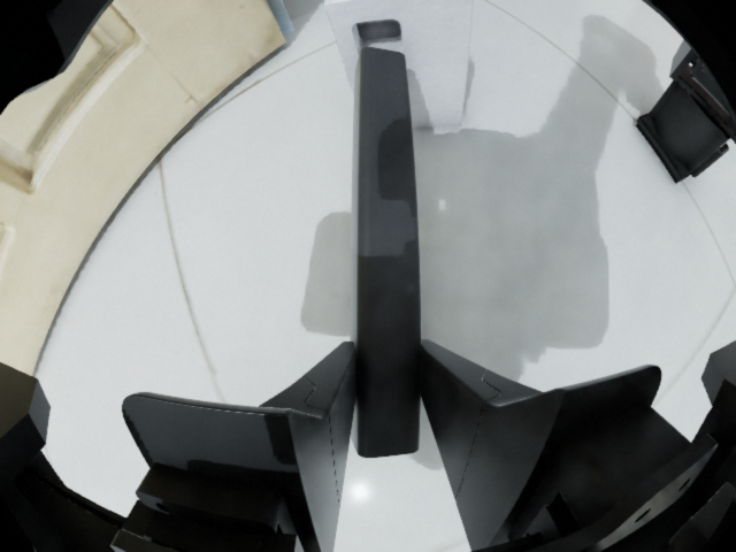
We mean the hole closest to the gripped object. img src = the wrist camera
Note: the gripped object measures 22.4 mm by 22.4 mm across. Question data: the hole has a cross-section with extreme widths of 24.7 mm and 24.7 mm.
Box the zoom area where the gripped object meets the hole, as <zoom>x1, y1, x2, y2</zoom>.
<zoom>280, 0, 530, 250</zoom>
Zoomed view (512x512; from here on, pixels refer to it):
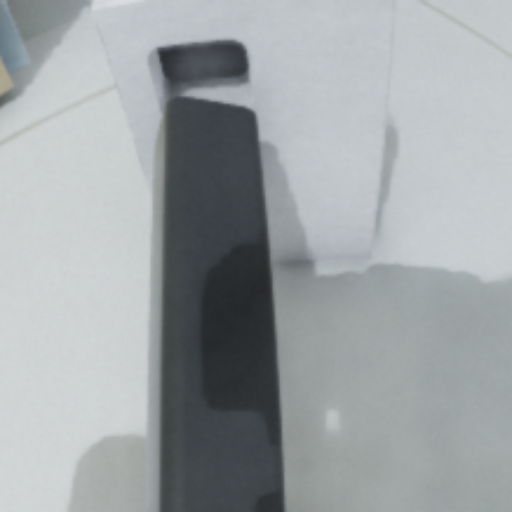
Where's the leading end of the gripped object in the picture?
[204, 132]
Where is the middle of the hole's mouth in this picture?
[201, 80]
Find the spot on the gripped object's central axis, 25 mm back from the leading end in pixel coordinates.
[206, 201]
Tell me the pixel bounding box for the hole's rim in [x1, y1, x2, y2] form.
[144, 37, 254, 121]
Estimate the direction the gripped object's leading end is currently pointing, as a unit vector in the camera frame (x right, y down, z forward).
[0.00, -0.99, 0.15]
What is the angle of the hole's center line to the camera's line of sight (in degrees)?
32°
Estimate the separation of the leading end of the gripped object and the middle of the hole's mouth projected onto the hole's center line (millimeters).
15 mm
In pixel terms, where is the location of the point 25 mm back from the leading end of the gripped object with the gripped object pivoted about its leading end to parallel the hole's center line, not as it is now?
[204, 196]
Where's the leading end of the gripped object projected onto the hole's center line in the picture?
[201, 112]
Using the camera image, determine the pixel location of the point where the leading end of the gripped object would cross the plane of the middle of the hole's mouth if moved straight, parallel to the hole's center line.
[203, 99]
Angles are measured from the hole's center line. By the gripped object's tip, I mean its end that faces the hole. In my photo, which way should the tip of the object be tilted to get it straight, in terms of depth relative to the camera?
Away from the camera
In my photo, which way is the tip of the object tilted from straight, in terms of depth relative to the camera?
Toward the camera
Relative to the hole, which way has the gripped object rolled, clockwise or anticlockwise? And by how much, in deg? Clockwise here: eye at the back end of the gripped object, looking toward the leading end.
Clockwise, 21°
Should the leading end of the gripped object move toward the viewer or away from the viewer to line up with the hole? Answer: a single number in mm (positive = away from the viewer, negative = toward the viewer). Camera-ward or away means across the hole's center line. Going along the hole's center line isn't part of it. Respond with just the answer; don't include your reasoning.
-6
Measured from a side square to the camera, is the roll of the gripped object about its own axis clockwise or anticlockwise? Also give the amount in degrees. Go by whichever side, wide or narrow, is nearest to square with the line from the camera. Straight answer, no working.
Clockwise, 15°
